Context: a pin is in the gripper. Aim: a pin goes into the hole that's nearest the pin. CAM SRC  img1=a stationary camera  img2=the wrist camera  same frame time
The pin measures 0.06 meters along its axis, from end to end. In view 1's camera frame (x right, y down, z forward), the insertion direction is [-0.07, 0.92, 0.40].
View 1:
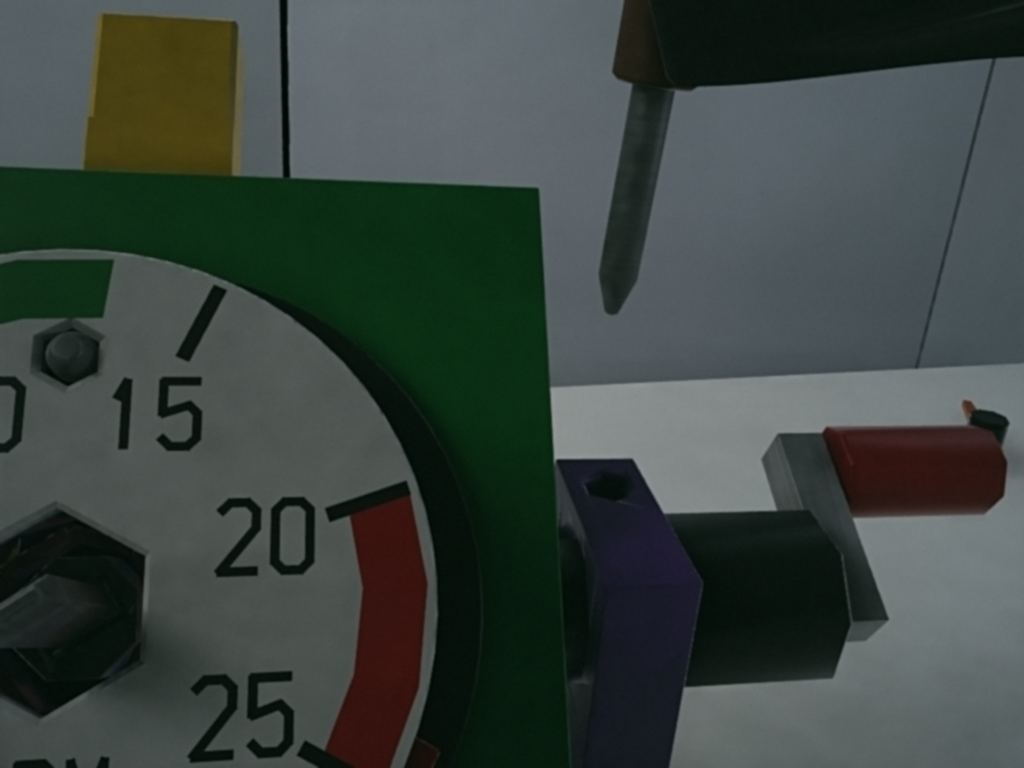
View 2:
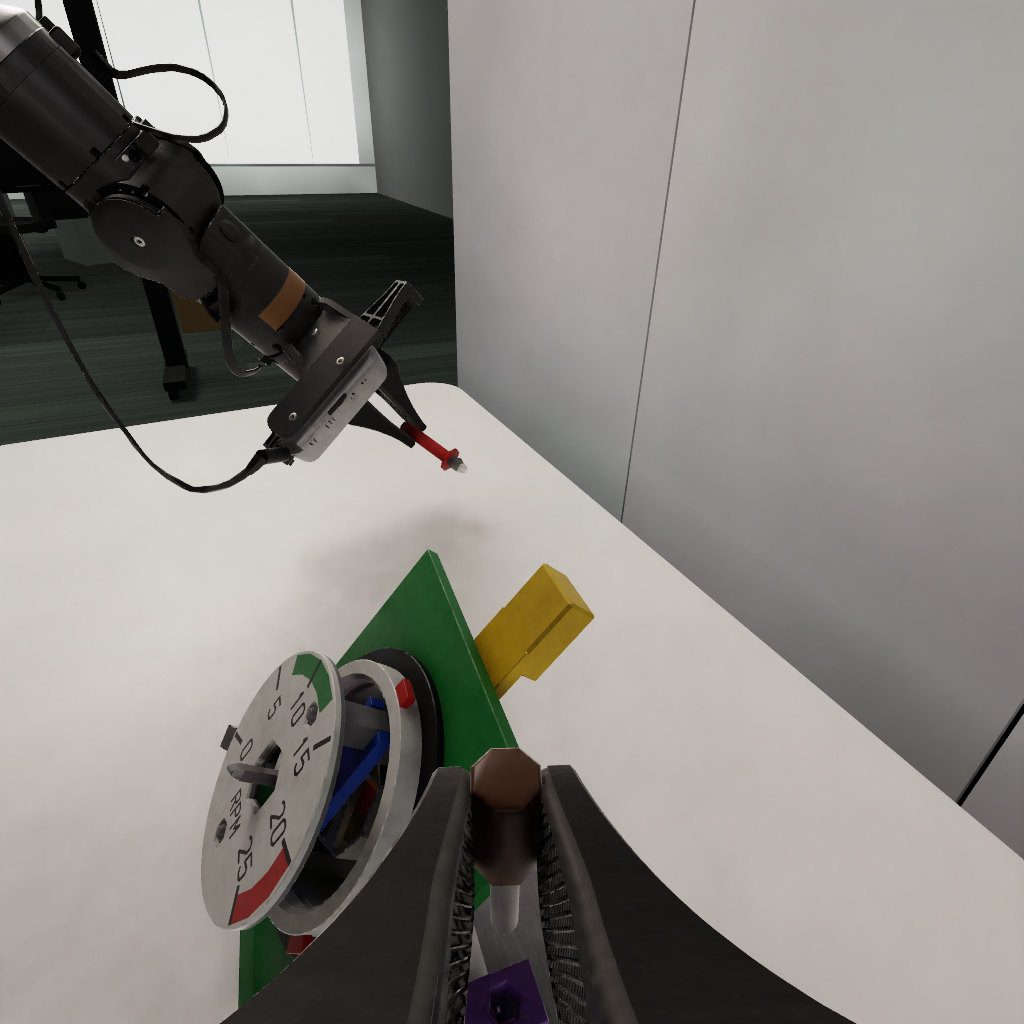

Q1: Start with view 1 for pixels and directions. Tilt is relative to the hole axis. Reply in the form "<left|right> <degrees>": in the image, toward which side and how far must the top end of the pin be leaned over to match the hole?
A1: left 4
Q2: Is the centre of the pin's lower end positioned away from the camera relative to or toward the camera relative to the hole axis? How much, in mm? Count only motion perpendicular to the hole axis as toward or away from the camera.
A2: 0.3 mm away
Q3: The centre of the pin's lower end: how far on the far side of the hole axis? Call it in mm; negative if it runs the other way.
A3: 0.3
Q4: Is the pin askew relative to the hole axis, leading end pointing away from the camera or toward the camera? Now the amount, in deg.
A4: 0°
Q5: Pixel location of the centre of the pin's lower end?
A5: (611, 313)
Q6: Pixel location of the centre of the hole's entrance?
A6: (608, 485)
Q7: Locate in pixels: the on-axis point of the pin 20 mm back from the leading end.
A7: (635, 184)
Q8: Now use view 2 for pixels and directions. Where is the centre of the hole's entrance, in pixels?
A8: (502, 1003)
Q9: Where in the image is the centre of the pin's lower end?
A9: (504, 930)
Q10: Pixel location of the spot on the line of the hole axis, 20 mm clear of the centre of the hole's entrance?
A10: (502, 964)
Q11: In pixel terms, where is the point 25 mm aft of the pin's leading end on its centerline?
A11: (504, 876)
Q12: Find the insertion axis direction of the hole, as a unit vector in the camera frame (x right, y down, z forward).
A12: [-0.02, 0.85, 0.52]
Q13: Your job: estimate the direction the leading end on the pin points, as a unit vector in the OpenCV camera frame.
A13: [-0.01, 0.82, 0.58]
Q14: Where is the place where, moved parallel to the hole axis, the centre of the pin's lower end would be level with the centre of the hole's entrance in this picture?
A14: (503, 989)
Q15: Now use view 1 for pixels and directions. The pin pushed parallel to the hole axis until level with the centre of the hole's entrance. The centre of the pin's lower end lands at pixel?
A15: (591, 482)
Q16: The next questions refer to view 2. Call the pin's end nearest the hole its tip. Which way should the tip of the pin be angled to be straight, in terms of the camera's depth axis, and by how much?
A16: Toward the camera, 4°
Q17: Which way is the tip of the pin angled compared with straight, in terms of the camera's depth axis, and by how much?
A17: Away from the camera, 4°
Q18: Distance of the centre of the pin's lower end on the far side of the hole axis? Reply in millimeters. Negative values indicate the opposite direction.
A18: 2.8
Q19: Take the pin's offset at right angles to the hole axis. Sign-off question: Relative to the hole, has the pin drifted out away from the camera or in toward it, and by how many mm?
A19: Out away from the camera, 2.8 mm
